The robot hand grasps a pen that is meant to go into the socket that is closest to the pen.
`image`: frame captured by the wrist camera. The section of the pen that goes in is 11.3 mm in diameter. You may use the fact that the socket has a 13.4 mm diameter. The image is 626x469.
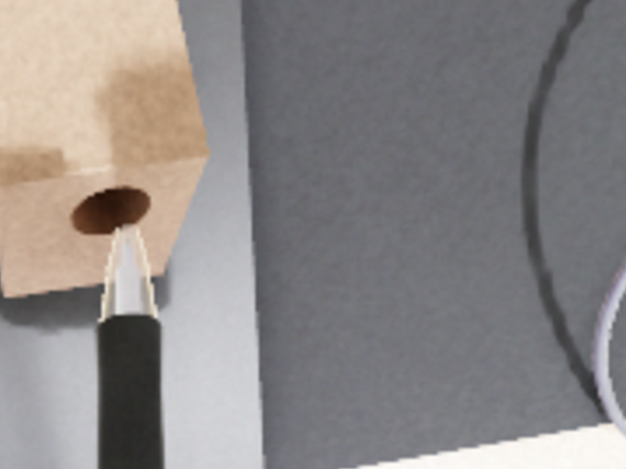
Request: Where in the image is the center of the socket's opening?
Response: (110, 212)
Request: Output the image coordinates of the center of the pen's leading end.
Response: (127, 230)
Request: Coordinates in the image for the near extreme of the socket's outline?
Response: (105, 189)
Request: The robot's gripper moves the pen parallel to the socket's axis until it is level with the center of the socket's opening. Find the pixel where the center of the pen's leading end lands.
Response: (125, 222)
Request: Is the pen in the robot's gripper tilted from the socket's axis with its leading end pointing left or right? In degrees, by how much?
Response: 10° right
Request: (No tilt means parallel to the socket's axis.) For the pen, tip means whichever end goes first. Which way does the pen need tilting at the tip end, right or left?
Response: Left
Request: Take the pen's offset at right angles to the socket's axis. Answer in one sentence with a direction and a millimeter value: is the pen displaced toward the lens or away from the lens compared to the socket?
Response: It is displaced 4.2 mm away from the lens.
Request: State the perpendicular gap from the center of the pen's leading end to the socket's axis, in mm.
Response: 4.7
